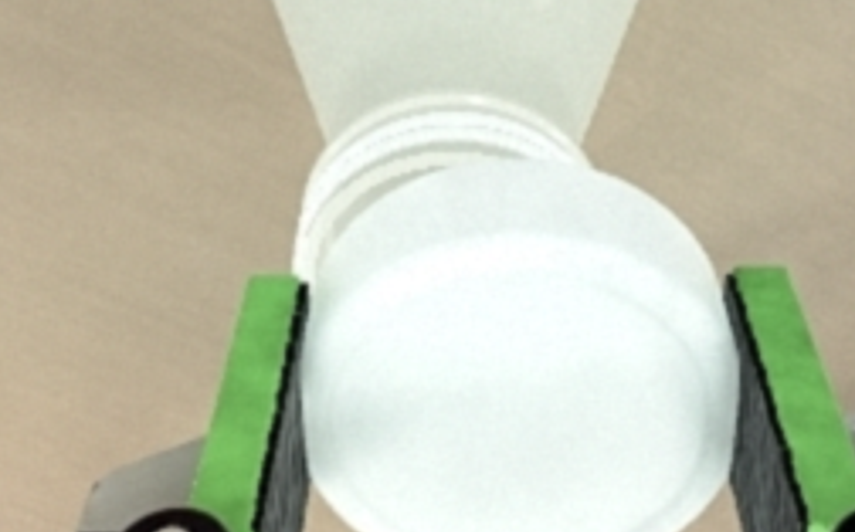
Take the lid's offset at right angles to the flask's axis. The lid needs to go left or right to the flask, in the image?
Left

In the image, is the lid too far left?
No

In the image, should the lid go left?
Yes

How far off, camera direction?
6.1 mm too close to the camera.

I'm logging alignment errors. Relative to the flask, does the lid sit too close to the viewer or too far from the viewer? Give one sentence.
It sits too close to the viewer.

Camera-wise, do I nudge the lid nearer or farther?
farther

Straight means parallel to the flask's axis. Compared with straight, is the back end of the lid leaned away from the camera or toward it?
Away from the camera

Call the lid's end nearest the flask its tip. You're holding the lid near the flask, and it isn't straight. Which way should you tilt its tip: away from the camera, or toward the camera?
away

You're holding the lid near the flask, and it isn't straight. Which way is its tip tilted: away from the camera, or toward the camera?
toward
